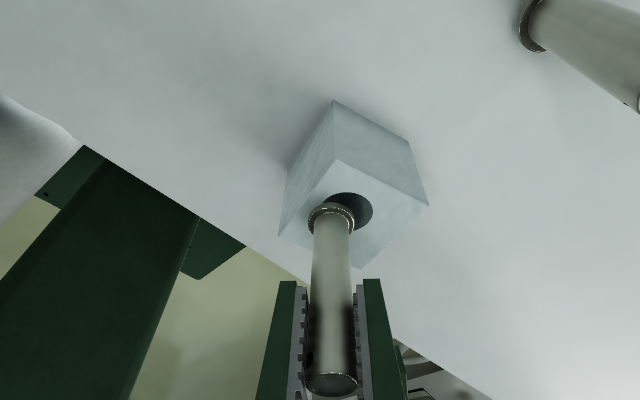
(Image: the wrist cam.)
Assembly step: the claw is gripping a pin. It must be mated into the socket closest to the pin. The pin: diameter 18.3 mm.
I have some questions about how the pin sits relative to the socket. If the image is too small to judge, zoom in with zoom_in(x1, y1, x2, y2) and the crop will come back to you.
zoom_in(190, 120, 440, 370)
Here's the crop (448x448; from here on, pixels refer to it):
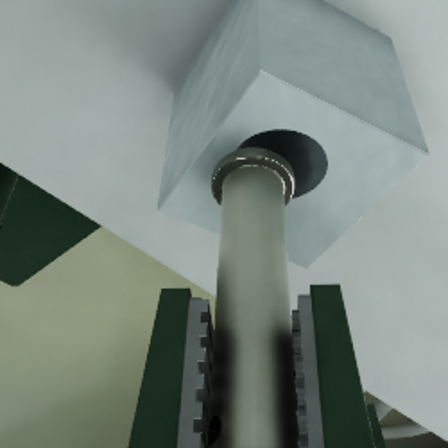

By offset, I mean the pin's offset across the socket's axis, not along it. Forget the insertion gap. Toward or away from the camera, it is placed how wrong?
Too far away from the camera

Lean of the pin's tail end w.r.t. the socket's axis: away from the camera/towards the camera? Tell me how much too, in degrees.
Towards, 3 deg

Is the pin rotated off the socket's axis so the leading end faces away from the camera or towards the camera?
Away

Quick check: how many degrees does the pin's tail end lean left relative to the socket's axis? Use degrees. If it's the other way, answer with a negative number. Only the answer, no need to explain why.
0

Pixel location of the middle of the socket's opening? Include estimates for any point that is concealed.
(279, 166)

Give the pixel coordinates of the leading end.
(252, 178)

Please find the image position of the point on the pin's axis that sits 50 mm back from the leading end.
(253, 385)

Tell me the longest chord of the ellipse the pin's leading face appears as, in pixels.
82 px

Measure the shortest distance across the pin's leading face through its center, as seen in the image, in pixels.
62 px

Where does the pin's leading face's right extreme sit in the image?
(294, 177)

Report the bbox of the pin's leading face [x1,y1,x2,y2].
[211, 146, 294, 208]

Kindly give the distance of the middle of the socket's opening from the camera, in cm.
13.8 cm

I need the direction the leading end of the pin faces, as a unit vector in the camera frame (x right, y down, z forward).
[0.03, -0.61, 0.79]

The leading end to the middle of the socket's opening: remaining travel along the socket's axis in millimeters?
1.4 mm

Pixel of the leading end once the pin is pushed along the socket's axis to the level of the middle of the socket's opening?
(252, 174)

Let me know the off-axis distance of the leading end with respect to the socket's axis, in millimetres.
6.2 mm
